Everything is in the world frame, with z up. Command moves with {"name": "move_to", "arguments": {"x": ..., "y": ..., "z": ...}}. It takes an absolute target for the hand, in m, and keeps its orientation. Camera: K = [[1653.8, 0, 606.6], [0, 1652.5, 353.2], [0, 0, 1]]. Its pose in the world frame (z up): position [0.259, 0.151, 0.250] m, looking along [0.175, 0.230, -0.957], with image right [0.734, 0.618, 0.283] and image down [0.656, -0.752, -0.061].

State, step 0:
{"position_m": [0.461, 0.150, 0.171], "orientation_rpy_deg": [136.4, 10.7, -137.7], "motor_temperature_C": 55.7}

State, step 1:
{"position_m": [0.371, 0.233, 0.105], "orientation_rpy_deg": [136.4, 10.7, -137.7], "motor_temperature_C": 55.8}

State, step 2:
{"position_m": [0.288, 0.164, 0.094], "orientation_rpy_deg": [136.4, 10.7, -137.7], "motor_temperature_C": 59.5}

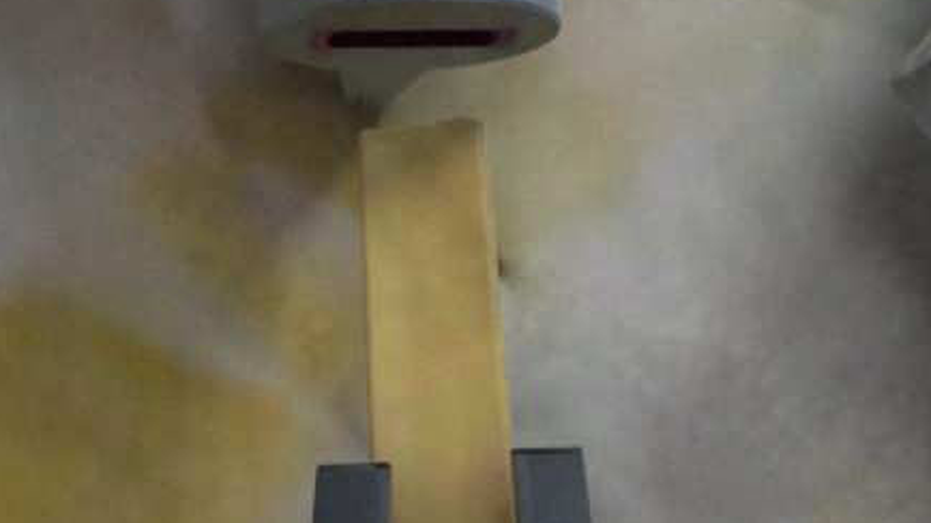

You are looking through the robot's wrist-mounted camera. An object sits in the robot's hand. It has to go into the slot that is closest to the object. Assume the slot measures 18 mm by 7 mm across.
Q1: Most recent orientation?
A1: [136.4, 10.7, -137.7]

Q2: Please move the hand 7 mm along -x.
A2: {"name": "move_to", "arguments": {"x": 0.281, "y": 0.164, "z": 0.094}}

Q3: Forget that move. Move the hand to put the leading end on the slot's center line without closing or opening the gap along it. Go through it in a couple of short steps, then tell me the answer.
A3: Now at [0.288, 0.164, 0.094]
Move by [0.000, 0.000, 0.003]
x: 0.288 + 0.000 = 0.288
y: 0.164 + 0.000 = 0.164
z: 0.094 + 0.003 = 0.097
So: {"name": "move_to", "arguments": {"x": 0.288, "y": 0.164, "z": 0.097}}
